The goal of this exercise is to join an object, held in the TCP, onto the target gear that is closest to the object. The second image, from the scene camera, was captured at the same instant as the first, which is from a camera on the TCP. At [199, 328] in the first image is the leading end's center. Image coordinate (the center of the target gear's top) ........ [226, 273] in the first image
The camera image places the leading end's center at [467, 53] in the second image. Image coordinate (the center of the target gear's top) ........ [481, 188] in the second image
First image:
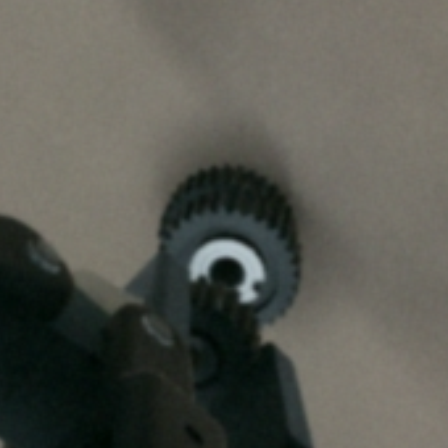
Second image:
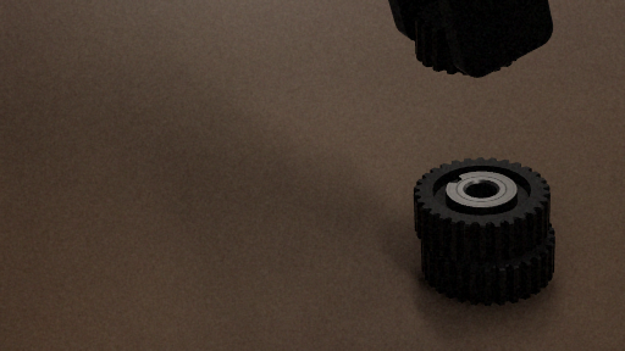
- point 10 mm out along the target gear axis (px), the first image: [221, 296]
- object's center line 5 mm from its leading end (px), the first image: [195, 344]
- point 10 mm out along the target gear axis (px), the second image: [481, 152]
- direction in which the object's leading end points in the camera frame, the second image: [0.07, 0.87, 0.50]
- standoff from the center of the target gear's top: 40.3 mm
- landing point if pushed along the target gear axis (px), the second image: [469, 212]
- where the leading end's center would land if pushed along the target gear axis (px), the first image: [226, 229]

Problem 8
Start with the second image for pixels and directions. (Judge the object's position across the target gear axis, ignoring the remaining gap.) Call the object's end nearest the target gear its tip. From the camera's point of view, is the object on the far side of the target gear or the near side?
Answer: The near side

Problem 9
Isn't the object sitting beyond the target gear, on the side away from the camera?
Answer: No
